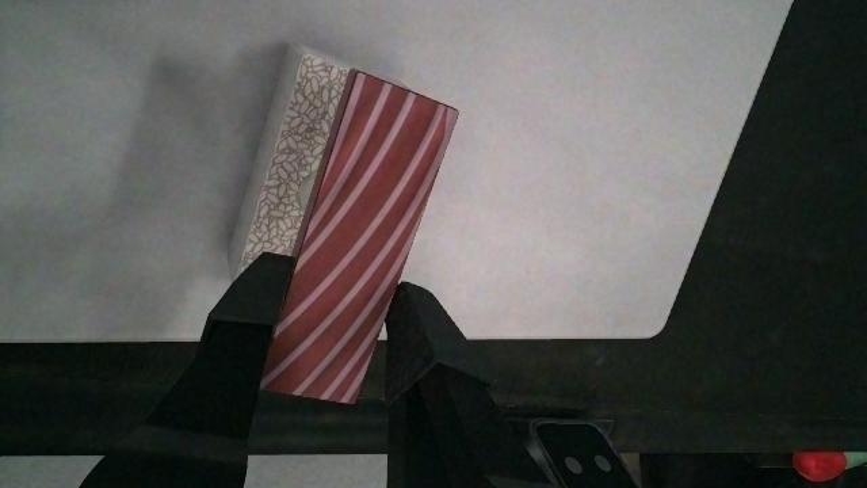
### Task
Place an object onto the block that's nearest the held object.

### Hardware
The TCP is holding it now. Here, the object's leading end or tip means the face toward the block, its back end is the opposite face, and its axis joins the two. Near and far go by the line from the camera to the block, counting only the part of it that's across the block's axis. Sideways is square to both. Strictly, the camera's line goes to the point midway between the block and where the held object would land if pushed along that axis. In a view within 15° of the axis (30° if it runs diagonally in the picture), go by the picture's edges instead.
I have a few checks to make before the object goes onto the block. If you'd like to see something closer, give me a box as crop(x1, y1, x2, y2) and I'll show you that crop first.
crop(130, 0, 560, 430)
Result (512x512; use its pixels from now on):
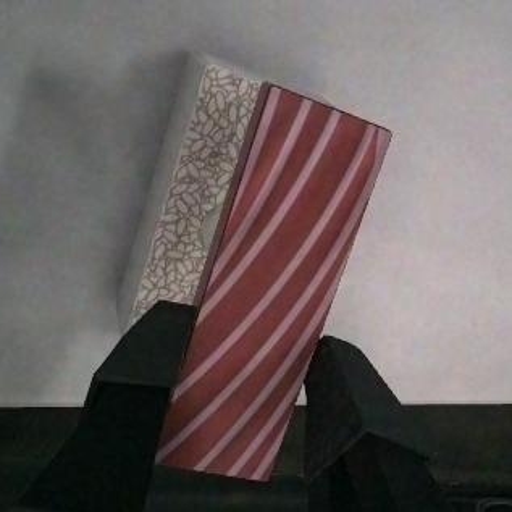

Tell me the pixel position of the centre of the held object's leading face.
(262, 284)

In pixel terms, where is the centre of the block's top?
(233, 234)

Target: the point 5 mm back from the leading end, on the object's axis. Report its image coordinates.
(266, 292)

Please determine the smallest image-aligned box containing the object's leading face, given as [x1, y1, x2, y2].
[148, 79, 380, 460]

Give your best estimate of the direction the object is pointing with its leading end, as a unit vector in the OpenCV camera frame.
[-0.27, -0.31, 0.91]

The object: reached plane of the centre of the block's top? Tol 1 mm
no

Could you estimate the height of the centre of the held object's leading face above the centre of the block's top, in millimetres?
32

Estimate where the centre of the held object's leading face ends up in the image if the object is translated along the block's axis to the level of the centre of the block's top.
(229, 228)

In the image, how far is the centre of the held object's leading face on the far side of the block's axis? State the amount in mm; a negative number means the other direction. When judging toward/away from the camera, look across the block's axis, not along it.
-2

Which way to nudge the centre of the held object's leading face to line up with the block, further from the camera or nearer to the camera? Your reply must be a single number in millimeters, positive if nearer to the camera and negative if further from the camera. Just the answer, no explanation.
-2

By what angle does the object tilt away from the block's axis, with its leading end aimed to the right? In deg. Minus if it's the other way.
1

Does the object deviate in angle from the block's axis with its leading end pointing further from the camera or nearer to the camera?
further

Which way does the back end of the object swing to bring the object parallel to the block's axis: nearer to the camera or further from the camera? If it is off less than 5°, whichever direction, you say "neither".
further
